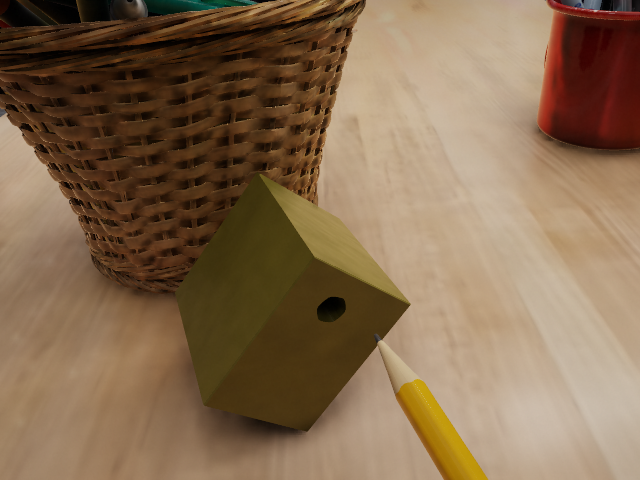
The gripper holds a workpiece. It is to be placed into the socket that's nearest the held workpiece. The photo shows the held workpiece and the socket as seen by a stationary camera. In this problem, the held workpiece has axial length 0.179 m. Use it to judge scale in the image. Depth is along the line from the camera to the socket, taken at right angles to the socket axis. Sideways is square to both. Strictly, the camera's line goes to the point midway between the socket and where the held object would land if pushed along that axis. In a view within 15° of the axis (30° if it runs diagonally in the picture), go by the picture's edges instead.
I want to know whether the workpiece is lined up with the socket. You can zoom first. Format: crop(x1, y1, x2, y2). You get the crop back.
crop(220, 170, 490, 440)
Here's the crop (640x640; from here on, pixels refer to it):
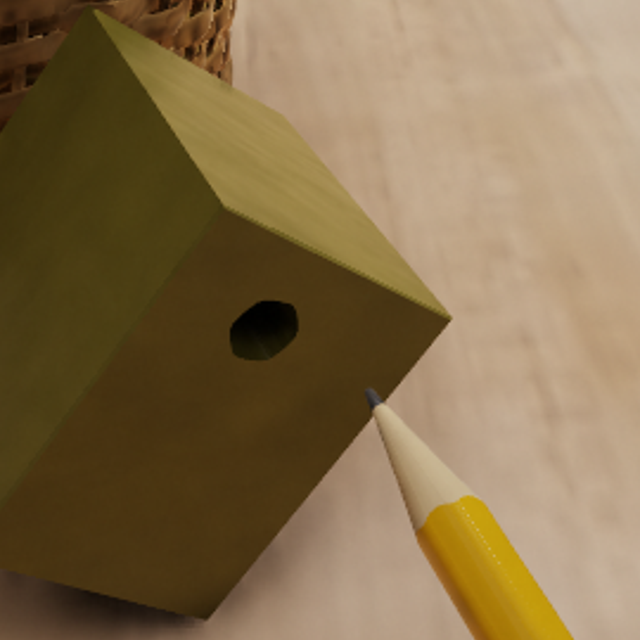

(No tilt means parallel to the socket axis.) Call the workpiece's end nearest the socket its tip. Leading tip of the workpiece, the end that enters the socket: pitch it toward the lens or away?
Away

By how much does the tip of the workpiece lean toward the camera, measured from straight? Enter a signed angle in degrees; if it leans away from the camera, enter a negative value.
7°

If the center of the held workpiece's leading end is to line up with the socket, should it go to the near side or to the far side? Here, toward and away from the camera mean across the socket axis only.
far side

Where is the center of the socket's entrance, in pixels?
x=264, y=331

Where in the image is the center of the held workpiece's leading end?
x=366, y=388

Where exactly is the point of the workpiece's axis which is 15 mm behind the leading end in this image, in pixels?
x=434, y=497

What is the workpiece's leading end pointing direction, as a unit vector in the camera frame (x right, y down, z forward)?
[-0.37, -0.59, 0.72]

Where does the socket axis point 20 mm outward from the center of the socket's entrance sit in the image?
x=332, y=439

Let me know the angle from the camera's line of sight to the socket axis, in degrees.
44

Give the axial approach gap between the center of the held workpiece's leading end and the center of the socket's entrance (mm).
21

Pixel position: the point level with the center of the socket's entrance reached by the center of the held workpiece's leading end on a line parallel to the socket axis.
x=291, y=279

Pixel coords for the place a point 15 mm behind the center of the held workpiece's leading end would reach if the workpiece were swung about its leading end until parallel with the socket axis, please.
x=433, y=485
